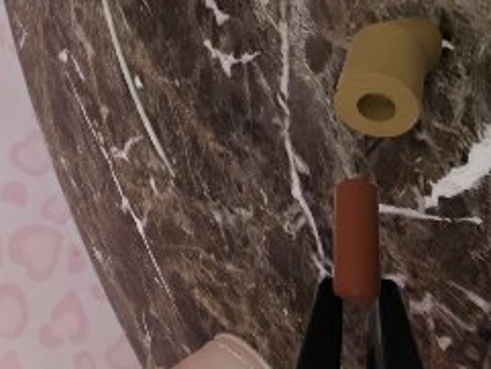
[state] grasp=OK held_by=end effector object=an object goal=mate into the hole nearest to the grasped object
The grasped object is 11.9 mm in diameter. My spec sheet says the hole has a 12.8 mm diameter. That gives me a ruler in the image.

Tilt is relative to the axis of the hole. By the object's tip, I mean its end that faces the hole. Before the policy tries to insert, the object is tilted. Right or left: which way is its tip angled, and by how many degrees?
Left, 12 degrees

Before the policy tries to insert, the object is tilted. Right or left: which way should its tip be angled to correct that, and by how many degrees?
Right, 12 degrees

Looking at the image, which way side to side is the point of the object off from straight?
Left

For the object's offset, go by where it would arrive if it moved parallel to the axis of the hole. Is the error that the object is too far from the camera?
No

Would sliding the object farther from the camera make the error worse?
No

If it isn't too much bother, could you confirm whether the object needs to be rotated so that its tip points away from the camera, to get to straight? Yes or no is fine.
Yes

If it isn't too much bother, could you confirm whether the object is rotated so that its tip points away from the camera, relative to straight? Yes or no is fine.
No
